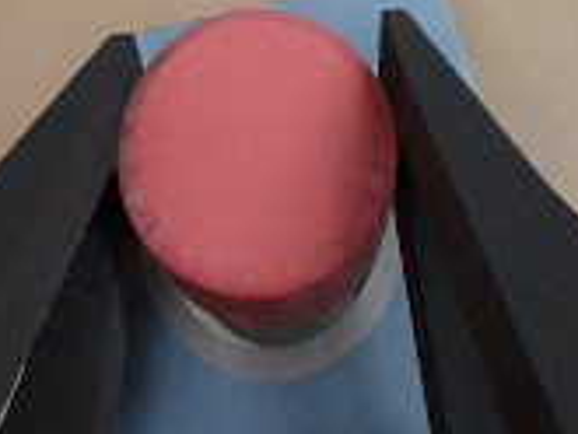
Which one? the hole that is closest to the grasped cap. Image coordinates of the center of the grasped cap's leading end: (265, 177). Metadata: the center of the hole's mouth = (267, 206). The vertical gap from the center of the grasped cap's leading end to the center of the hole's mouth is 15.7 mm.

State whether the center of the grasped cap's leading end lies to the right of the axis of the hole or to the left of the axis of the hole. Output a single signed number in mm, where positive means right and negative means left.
3
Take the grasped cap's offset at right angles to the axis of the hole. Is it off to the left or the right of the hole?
right
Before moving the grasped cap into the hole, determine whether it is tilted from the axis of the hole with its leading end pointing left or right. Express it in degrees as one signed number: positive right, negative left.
-9
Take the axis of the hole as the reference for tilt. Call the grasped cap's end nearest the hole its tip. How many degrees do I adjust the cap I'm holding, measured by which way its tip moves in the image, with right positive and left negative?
9°
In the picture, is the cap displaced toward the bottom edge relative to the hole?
No
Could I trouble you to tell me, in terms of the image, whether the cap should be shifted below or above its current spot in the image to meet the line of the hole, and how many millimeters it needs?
Below, 1 mm
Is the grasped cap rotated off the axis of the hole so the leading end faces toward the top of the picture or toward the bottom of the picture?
down
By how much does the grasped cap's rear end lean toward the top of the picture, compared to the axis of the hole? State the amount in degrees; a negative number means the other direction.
4
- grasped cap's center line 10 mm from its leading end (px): (259, 152)
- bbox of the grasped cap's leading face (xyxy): [142, 59, 391, 328]
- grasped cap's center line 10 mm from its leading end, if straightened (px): (246, 159)
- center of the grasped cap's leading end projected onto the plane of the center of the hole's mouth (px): (288, 199)
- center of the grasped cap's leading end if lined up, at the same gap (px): (240, 185)
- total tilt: 10°
